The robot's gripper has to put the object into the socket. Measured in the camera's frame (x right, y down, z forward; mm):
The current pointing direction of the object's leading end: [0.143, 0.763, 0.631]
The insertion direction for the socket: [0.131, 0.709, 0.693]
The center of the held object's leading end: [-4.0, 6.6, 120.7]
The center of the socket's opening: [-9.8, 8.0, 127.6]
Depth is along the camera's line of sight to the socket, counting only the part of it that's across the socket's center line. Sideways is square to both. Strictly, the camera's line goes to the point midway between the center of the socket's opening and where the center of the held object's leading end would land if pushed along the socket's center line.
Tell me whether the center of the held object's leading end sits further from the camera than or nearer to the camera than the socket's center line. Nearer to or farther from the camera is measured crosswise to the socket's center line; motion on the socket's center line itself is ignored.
Nearer
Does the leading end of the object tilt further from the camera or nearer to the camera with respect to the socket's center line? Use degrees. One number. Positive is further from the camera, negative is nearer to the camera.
-5
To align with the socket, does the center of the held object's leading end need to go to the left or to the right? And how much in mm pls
Left, 5 mm
